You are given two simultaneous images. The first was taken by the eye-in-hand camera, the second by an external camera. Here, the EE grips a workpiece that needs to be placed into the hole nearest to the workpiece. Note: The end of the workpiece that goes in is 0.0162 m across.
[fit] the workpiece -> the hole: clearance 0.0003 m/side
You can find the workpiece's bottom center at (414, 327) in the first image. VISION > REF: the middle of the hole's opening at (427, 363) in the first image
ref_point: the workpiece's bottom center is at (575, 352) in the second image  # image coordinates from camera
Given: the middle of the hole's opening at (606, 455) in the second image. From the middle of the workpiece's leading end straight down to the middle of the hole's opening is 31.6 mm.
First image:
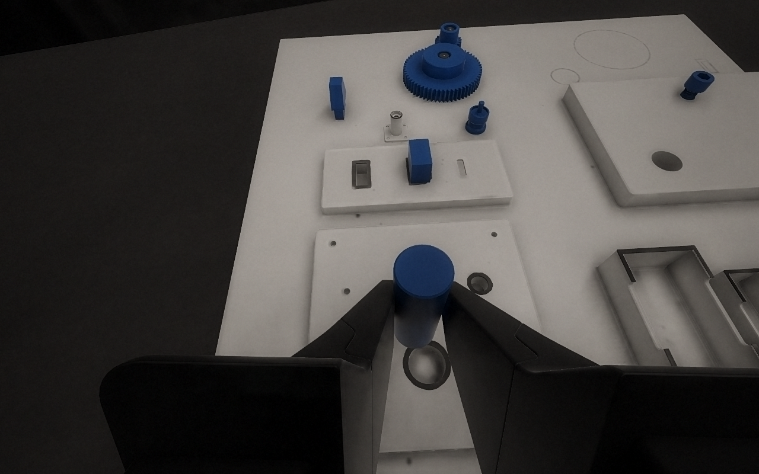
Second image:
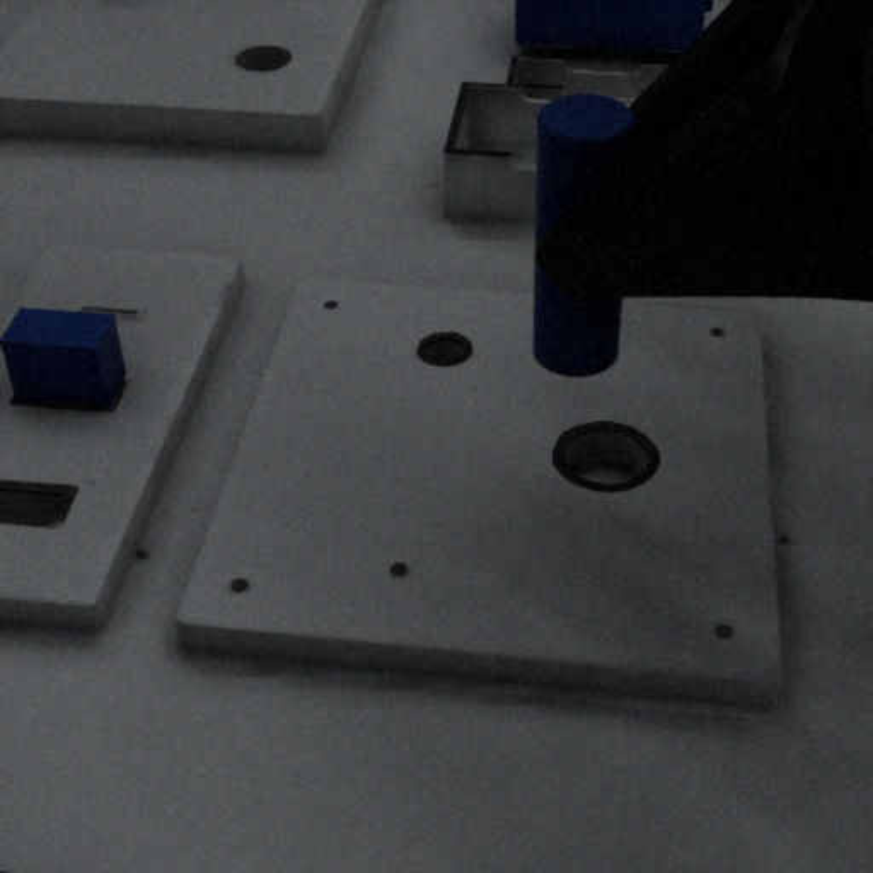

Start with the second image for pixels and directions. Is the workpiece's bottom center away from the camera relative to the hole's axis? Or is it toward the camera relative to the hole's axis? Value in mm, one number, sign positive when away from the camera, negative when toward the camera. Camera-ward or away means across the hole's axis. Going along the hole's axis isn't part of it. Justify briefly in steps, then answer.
The second image: bottom at (575, 352), hole at (606, 455)
The first image: bottom at (414, 327), hole at (427, 363)
Let g be the gap along the axis, d the offset away from the second image's camera, and s the offset to the right in the second image
s ≈ -7.5 mm
In the second image it looks 19.0 mm out along the axis: 0.74 g + 0.67 d + 0.01 s = 19.0
In the first image it looks -9.5 mm across the axis (right is positive): 0.88 d + 0.48 s = -9.5
Solving: g = 31.8 mm, d = -6.7 mm
So: -6.7
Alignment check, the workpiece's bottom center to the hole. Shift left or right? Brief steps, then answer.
Bottom at (575, 352), hole at (606, 455)
Gap along the axis ≈ 31.6 mm
Pushed straight in, it lands at (567, 474)
Its miss has a component of 36.8 px left
Scale that way ≈ 4.89 px/mm
Offset = 36.8 / 4.89 = 7.5 mm
So: Right
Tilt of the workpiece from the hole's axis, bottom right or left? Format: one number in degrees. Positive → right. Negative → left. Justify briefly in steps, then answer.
Bottom at (575, 352)
30 mm back along its center line: (581, 216)
If it were straight, that would be at (584, 216)
The difference has a component of 2.9 px left
At about 5.74 px/mm, that's 2.9 / 5.74 = 0.5 mm
Its top leans asin(0.5 / 30) = 1° that way, so its bottom points right
So: 1
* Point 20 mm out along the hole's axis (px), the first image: (430, 353)
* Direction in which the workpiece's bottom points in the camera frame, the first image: [0.04, 0.54, 0.84]
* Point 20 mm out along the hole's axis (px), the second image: (612, 380)
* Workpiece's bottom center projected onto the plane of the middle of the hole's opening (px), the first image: (410, 347)
